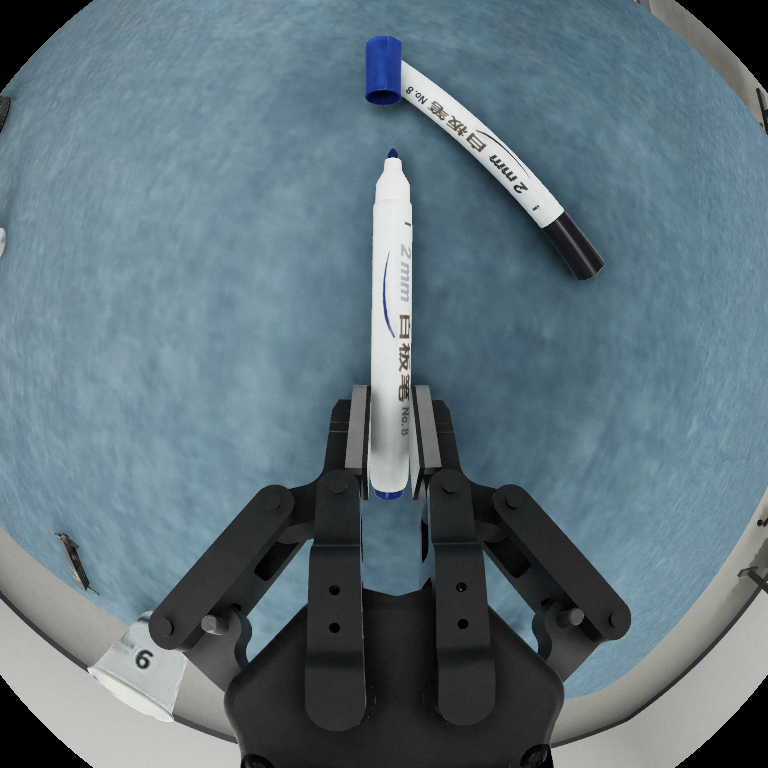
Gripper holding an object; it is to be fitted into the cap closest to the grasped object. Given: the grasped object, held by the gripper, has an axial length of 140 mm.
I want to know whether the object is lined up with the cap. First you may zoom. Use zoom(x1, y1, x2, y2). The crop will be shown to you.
zoom(270, 70, 460, 260)
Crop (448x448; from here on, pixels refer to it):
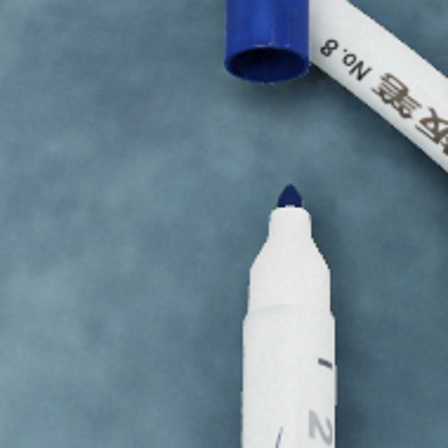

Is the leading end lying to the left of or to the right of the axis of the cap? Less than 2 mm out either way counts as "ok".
Right

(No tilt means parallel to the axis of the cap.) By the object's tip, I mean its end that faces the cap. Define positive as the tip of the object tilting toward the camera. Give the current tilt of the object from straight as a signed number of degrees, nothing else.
-10.0

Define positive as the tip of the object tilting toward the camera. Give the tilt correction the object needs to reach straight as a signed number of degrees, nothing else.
10.0

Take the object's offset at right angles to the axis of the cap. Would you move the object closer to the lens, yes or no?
Yes

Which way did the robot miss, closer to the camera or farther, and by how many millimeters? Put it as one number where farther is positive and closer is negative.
+1.9 mm
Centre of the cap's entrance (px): (267, 65)
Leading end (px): (290, 186)
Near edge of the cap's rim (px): (266, 47)
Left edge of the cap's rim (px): (228, 65)
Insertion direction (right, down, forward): [0.01, -0.94, -0.33]
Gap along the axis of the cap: 24.4 mm
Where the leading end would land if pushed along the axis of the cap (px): (290, 70)
